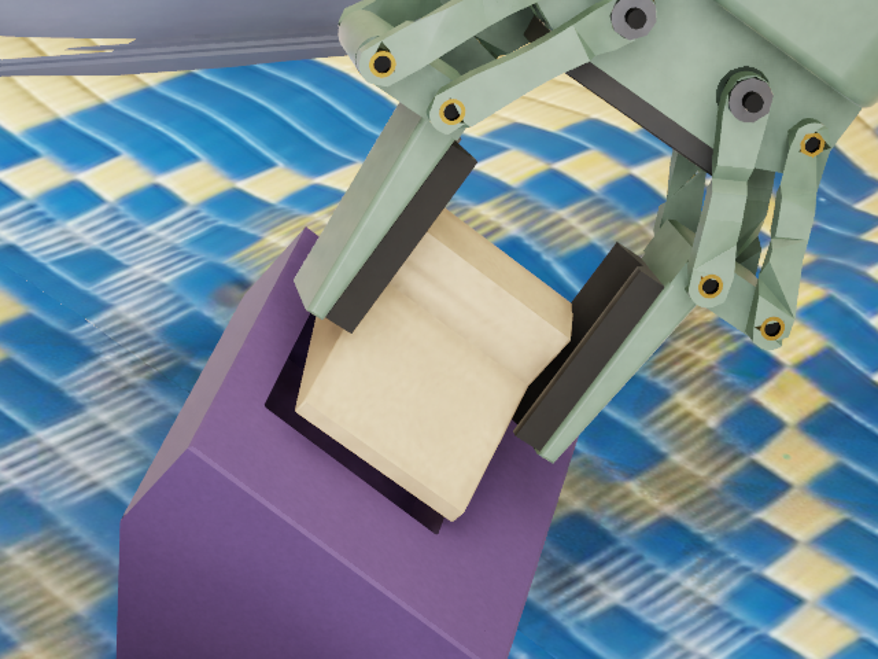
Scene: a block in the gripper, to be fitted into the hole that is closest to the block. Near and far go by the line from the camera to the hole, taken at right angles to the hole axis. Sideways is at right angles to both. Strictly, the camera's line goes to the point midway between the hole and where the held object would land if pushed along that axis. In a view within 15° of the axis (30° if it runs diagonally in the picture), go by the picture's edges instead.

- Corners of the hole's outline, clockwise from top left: (322, 289), (484, 412), (437, 536), (263, 406)
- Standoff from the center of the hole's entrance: 2.8 mm
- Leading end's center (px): (386, 403)
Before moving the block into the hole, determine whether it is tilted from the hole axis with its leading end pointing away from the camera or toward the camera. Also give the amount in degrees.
Toward, 3 deg
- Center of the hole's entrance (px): (378, 409)
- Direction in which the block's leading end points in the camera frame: [-0.64, 0.58, 0.50]
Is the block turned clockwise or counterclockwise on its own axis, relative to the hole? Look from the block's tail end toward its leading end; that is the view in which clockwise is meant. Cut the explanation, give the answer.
Counterclockwise
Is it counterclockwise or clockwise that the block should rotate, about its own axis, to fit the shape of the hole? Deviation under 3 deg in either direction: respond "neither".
Clockwise
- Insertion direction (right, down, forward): [-0.58, 0.59, 0.56]
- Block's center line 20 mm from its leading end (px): (439, 355)
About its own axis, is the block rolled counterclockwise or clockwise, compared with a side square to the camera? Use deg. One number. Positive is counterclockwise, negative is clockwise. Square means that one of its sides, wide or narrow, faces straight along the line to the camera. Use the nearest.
+23
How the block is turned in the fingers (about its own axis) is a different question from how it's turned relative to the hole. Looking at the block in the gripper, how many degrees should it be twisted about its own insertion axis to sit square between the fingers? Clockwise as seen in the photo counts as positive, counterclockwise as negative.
-4°
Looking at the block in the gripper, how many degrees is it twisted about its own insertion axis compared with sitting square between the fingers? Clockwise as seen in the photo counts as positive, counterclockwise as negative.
4°
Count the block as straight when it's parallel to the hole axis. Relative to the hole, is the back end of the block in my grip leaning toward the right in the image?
Yes
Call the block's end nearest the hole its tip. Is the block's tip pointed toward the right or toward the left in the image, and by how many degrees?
Toward the left, 3°
